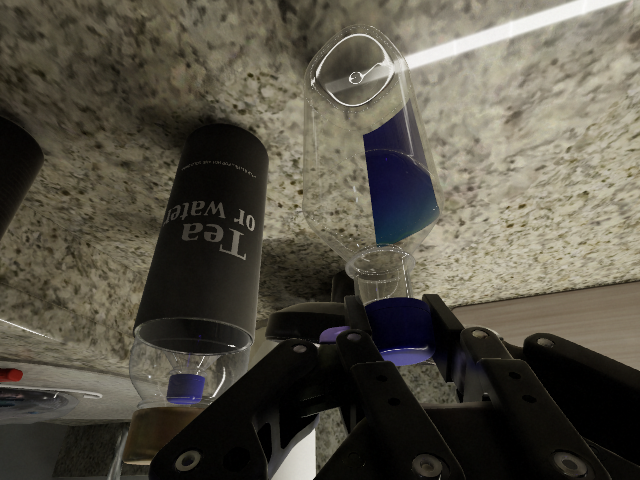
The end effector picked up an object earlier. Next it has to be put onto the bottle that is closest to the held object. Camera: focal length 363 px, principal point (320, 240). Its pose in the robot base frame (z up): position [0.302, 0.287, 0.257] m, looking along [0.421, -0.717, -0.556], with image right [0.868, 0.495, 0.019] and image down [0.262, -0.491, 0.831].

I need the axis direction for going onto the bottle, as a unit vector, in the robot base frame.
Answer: [0.00, 0.00, -1.00]
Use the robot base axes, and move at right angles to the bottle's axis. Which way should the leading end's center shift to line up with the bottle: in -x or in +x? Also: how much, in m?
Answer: -x, 0.0036 m
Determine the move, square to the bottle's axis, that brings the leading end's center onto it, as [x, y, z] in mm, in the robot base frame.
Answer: [-3.6, -1.2, 0.0]
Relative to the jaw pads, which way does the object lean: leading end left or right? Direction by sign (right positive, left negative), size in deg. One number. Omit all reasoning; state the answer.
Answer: 0.1
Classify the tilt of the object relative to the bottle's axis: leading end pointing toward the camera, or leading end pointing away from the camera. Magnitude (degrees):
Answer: Away, 0.6°
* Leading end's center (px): (394, 311)
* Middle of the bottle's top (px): (385, 309)
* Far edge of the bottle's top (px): (387, 319)
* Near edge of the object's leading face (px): (392, 297)
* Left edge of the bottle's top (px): (356, 311)
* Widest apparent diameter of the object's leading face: 70 px
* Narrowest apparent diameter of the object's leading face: 27 px
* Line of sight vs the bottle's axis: 67.6°
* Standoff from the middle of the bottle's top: 0.0010 m
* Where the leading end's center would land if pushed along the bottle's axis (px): (393, 309)
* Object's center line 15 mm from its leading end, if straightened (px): (398, 346)
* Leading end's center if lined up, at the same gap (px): (385, 311)
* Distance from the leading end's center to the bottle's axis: 0.0038 m
